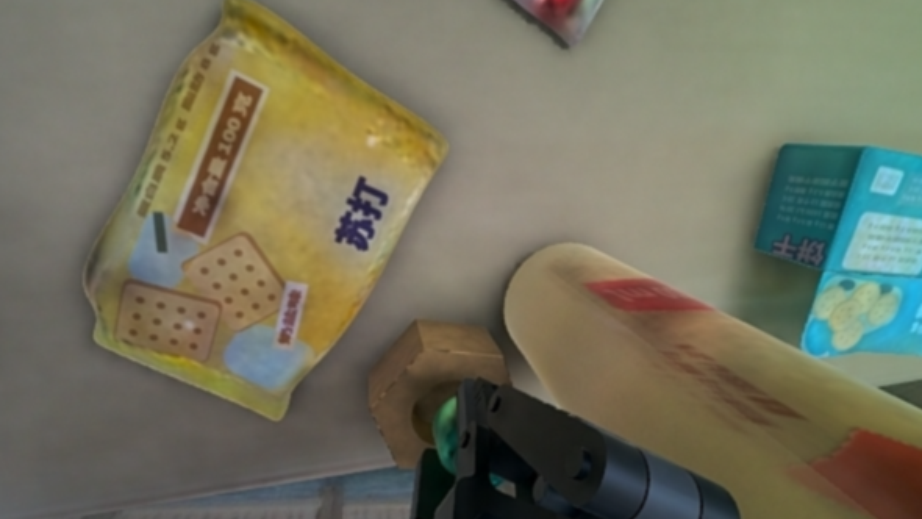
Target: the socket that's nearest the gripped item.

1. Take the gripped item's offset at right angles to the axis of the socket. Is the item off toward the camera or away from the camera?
toward the camera

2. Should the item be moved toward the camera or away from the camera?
away from the camera

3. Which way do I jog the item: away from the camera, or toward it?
away

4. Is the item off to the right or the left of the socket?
It's off to the right.

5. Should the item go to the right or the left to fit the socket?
It should go to the left.

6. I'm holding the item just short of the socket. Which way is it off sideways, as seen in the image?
Right.
